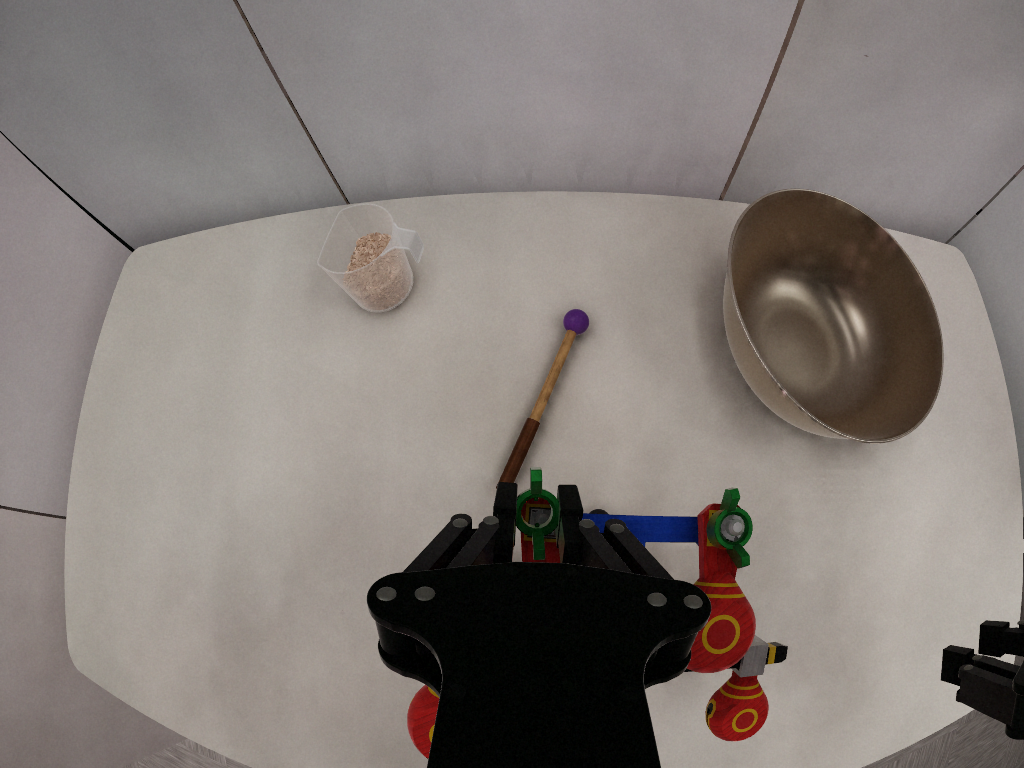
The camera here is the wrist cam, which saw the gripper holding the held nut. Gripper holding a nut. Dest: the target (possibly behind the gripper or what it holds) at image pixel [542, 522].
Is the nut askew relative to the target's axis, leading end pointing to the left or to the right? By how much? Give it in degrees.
Left, 3°

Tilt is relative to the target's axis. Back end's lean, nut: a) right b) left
a

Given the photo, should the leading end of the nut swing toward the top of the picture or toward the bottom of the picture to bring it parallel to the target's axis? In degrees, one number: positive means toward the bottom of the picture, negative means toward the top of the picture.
7

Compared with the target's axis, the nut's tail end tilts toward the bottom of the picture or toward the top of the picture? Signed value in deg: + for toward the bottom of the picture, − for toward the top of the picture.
7
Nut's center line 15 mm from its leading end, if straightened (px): (535, 509)
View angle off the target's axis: 0°
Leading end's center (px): (535, 510)
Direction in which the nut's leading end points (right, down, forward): [0.01, 0.18, 0.98]
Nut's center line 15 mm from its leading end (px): (537, 514)
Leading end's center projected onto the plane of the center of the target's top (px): (536, 510)

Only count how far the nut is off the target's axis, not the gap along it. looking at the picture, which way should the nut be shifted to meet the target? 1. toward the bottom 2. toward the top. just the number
1

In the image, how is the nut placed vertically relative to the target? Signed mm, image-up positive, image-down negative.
+4.8 mm

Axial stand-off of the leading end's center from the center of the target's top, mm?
Can't tell exactly when looking along the axis: roughly 0 to 16 mm. A look from the side would help.
